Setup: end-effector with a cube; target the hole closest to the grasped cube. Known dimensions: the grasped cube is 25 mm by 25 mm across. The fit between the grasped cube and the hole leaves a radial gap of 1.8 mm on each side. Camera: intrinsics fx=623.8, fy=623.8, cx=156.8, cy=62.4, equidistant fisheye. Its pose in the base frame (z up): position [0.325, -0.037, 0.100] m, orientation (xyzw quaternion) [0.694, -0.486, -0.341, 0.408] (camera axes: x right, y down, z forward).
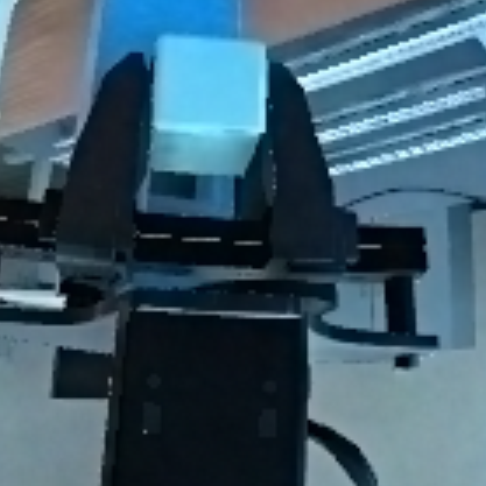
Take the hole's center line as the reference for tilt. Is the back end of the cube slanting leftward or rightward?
It slants leftward.
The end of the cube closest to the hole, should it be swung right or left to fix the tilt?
It should be swung left.
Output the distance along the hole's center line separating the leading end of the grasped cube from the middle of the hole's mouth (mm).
16.5 mm
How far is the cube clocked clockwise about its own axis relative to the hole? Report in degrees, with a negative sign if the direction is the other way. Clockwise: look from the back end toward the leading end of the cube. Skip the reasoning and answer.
0
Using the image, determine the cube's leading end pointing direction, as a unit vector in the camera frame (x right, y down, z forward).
[-0.03, 0.52, 0.86]
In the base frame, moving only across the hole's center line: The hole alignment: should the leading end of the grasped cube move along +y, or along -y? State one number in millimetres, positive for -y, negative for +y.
-4.9
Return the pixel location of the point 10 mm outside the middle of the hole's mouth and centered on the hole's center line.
(175, 133)
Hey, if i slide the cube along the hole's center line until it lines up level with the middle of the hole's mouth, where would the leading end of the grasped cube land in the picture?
(181, 148)
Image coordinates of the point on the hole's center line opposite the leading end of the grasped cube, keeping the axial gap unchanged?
(182, 125)
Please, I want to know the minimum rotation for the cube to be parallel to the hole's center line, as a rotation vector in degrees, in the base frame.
[0, -5, -14]
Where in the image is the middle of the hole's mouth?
(164, 144)
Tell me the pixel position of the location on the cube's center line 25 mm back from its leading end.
(211, 80)
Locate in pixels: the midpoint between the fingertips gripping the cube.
(206, 81)
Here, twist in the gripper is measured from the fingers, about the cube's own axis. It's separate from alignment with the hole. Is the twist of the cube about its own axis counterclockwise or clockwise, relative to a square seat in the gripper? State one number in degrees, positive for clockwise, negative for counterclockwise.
-1
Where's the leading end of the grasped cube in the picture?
(201, 129)
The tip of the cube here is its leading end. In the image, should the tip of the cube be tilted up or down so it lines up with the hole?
up
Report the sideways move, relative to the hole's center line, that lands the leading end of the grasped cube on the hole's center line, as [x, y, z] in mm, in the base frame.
[-0.2, 4.9, -0.2]
